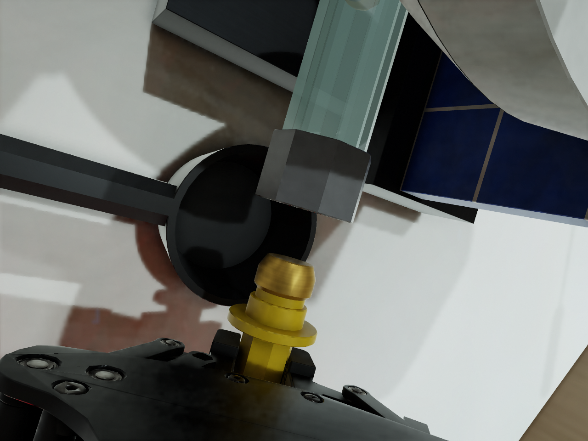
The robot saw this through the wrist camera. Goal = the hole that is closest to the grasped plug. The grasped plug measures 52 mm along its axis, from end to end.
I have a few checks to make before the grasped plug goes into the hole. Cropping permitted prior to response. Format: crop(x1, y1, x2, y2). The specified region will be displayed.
crop(160, 161, 440, 441)
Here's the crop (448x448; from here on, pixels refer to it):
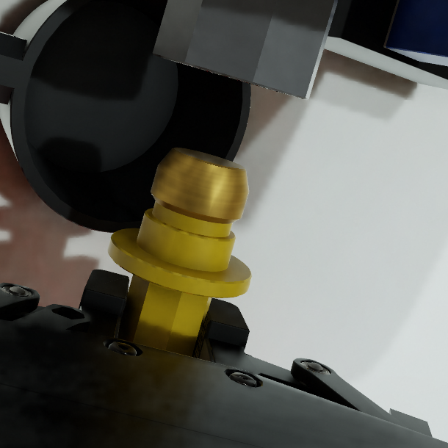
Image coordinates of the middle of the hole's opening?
[231, 78]
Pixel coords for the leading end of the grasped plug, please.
[209, 157]
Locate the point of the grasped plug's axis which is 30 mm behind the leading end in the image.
[166, 307]
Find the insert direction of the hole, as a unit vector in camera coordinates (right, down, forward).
[0.28, -0.96, -0.03]
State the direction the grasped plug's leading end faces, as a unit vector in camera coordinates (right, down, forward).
[0.27, -0.96, -0.01]
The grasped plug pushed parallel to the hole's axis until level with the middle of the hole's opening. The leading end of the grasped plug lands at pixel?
[232, 78]
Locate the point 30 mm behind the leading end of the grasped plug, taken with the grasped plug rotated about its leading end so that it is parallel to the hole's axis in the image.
[165, 306]
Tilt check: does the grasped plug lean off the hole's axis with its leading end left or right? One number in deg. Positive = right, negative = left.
-1
